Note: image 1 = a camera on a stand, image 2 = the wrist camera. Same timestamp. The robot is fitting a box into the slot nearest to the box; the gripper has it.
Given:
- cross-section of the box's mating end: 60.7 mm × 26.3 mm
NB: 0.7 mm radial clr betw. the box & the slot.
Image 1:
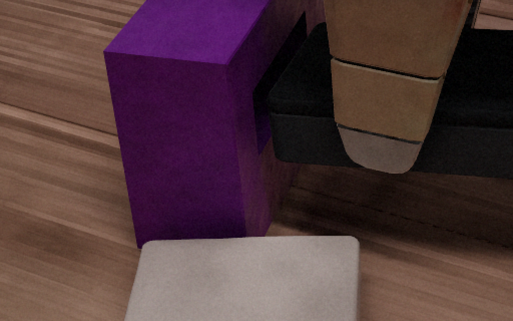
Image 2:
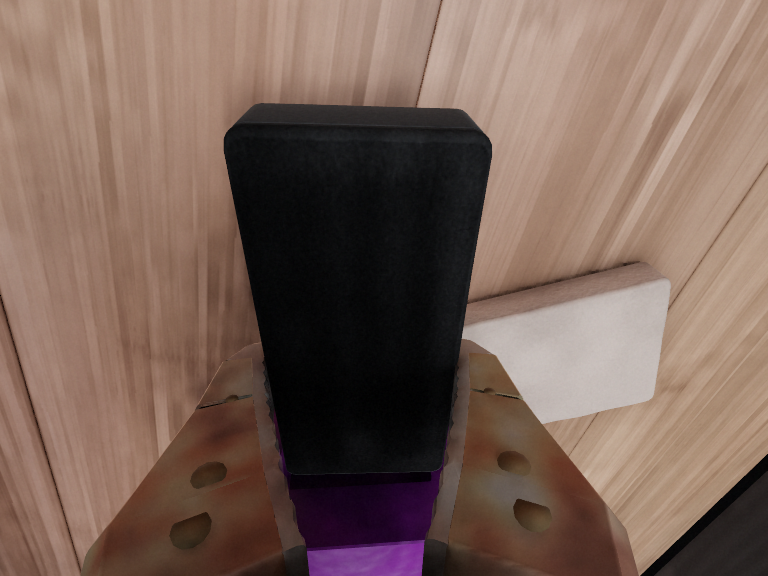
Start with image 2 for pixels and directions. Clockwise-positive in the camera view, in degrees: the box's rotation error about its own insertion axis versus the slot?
1.5°

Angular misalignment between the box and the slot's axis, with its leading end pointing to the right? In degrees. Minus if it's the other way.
-0.4

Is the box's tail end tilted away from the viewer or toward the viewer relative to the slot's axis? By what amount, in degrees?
Toward, 3.3 degrees

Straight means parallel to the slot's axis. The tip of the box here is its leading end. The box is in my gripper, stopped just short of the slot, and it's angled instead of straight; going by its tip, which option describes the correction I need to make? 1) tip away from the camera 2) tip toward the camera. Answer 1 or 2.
2

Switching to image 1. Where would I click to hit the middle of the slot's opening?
x=282, y=80

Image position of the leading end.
x=294, y=88

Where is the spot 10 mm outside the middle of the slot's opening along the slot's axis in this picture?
x=308, y=83

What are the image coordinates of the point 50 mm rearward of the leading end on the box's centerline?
x=425, y=97

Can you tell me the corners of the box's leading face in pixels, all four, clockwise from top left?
x=314, y=21, x=321, y=80, x=272, y=159, x=263, y=97

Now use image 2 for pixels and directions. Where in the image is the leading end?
x=365, y=446

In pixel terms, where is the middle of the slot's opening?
x=354, y=455

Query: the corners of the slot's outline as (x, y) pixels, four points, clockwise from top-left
x=284, y=432, x=422, y=425, x=432, y=481, x=275, y=490

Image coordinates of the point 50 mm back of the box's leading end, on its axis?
x=365, y=359

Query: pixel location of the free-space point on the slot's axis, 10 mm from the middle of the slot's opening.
x=353, y=440

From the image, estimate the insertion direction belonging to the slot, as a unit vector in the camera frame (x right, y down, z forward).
[-0.01, 0.85, 0.53]

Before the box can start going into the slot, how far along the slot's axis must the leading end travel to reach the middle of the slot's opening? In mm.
6 mm

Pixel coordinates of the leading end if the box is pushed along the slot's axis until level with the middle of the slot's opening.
x=365, y=455

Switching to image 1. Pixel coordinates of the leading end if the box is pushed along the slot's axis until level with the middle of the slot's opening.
x=278, y=87
